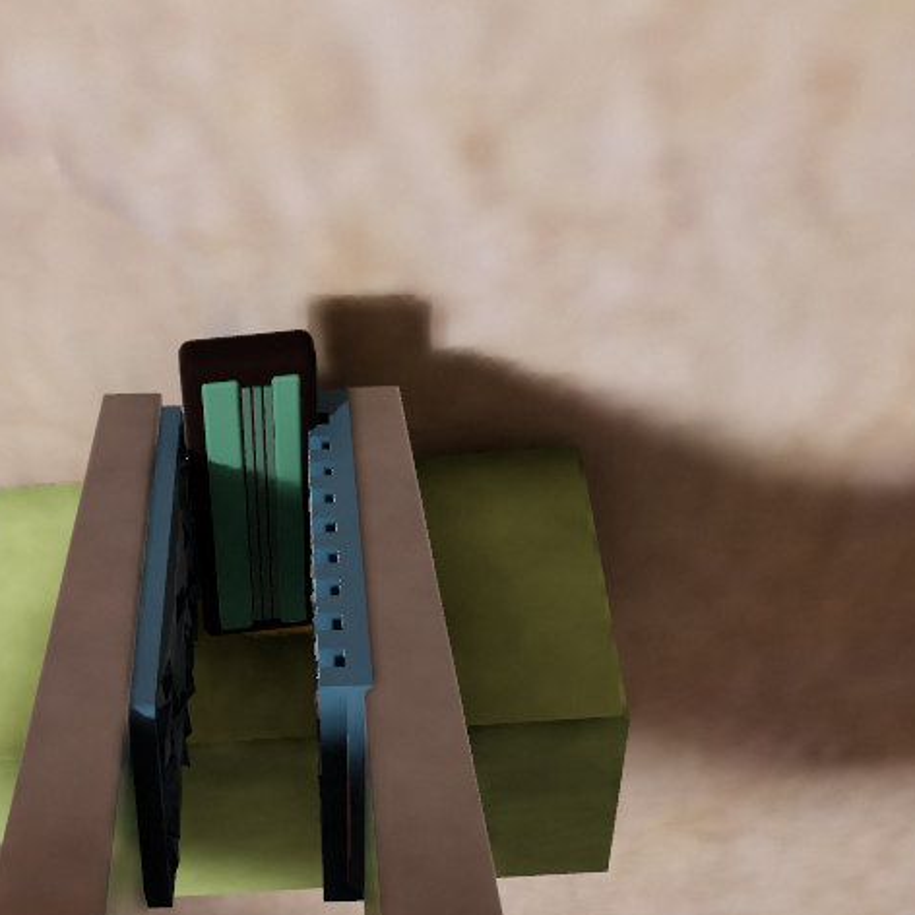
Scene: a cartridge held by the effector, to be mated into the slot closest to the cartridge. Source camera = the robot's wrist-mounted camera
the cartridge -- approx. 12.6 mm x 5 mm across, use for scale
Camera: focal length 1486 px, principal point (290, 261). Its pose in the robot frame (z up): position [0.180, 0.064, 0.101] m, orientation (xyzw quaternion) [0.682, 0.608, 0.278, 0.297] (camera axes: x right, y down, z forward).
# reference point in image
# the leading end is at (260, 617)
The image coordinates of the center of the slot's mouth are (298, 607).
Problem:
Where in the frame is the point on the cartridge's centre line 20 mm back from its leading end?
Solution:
(254, 493)

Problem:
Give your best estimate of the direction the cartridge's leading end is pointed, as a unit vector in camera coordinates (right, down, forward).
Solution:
[0.02, 0.77, 0.64]

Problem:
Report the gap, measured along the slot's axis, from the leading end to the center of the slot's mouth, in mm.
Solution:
3.4 mm

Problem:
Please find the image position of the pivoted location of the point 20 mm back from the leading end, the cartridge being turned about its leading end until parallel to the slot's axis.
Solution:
(236, 518)

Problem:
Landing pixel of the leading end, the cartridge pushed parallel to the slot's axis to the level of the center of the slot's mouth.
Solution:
(264, 633)

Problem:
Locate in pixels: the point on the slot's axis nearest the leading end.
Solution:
(295, 591)

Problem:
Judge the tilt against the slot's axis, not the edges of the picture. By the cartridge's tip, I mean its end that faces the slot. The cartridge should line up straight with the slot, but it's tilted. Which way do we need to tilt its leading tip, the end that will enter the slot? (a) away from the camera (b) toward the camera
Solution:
a

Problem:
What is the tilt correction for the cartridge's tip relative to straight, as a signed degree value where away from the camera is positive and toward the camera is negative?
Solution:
+7.4°

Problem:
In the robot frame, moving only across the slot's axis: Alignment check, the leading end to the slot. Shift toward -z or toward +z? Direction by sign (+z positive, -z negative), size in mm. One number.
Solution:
-2.9

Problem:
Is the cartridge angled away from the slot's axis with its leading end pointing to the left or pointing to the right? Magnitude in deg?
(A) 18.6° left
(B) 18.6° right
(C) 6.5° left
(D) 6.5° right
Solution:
C

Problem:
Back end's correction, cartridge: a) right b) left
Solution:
b

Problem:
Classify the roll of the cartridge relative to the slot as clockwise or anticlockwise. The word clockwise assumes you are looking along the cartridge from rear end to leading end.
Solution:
Anticlockwise

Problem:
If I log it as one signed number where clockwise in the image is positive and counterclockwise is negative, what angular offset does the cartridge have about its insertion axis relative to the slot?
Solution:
-6.5°

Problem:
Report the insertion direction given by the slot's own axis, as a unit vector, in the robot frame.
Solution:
[1.00, 0.00, 0.00]

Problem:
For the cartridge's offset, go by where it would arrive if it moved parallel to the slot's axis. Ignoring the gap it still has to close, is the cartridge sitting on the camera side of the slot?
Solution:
Yes

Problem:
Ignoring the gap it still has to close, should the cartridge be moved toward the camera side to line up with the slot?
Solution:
No

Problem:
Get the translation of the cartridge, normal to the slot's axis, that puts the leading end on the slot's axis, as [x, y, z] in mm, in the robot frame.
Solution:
[0.0, 3.8, -2.9]

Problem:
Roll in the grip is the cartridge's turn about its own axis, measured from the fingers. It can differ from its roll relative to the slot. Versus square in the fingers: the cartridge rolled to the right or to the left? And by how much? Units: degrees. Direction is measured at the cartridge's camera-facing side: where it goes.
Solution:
Right, 6.0°

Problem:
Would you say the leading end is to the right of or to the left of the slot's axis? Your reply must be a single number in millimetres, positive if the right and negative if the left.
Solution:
-4.3
